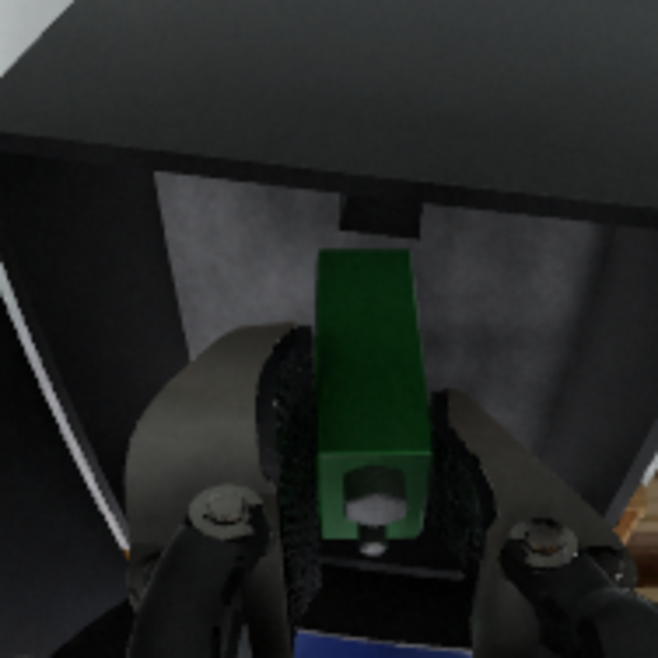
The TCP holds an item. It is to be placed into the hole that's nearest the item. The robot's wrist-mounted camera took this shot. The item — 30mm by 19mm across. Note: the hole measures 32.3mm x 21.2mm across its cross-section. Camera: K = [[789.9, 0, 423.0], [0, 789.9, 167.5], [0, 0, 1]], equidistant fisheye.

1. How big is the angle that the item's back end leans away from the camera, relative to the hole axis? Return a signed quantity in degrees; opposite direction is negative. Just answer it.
-3
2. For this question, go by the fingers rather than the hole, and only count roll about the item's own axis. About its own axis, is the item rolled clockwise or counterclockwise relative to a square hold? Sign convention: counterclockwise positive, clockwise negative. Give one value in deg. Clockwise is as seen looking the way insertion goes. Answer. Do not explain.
0
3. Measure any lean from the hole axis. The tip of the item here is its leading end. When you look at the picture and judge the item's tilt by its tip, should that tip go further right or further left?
The tip should go further right.
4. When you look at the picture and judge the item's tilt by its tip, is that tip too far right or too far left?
The tip is too far left.
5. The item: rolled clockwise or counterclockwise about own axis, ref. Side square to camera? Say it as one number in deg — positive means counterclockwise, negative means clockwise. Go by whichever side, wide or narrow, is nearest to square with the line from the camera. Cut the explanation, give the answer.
-3
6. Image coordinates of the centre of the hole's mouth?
(381, 187)
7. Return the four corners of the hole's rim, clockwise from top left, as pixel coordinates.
(339, 128), (429, 138), (419, 240), (338, 230)
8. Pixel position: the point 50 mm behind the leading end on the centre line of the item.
(372, 502)
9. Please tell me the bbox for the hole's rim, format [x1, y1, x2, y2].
[338, 128, 429, 240]
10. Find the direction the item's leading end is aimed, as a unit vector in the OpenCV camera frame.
[-0.09, -0.58, 0.81]
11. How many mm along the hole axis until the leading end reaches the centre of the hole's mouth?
35.8 mm
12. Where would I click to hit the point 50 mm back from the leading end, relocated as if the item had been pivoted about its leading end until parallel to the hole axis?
(321, 503)
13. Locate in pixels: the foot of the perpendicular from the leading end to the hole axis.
(359, 291)
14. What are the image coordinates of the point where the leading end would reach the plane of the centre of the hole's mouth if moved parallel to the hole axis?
(383, 192)
